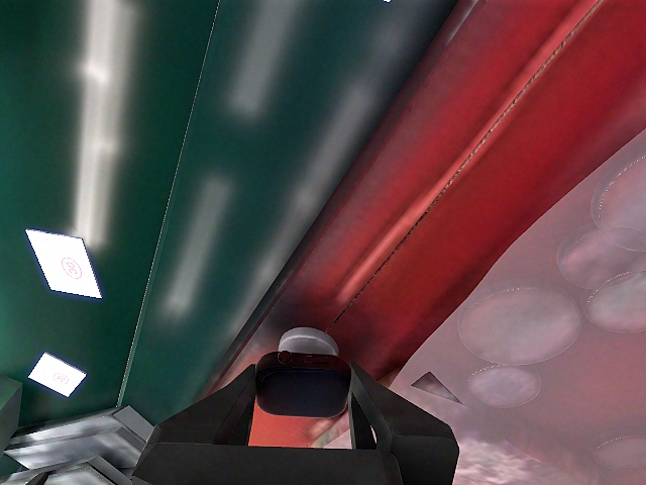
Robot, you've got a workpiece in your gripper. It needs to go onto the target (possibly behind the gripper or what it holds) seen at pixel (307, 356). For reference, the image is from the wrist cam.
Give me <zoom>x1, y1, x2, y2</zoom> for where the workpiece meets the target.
<zoom>210, 290, 340, 420</zoom>
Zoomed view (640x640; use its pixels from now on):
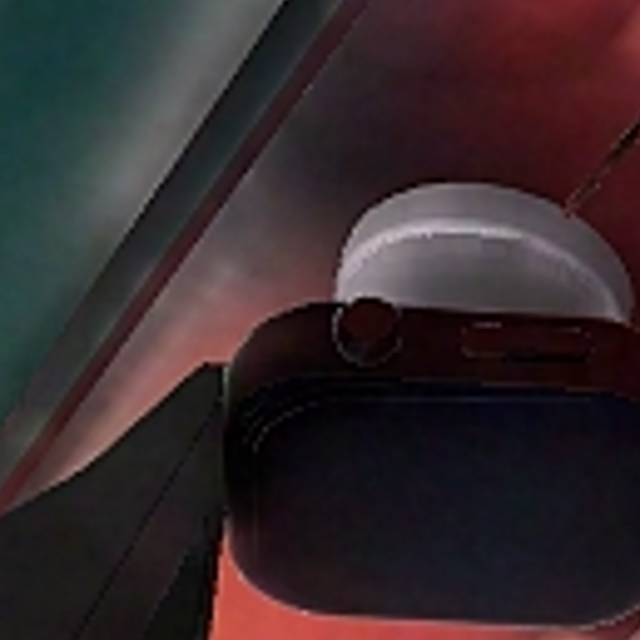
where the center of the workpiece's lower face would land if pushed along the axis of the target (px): (476, 336)
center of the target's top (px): (478, 326)
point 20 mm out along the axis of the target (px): (439, 501)
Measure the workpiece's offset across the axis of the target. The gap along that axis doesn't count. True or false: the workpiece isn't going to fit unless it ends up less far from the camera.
True
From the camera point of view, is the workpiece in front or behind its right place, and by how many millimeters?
Behind, 2 mm
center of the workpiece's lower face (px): (458, 415)
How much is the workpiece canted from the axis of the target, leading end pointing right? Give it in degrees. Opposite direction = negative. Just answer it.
-8
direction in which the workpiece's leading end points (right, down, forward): [0.02, -0.60, 0.80]
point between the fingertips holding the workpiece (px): (456, 414)
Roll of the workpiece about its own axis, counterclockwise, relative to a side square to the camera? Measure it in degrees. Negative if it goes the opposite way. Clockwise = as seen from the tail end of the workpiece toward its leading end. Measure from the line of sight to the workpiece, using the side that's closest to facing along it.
0
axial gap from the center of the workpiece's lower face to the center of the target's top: 9 mm
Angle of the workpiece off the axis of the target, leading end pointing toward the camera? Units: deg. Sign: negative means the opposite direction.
-2
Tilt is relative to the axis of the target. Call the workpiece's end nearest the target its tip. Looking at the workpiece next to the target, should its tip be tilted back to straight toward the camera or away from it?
Its tip should be tilted back toward the camera.
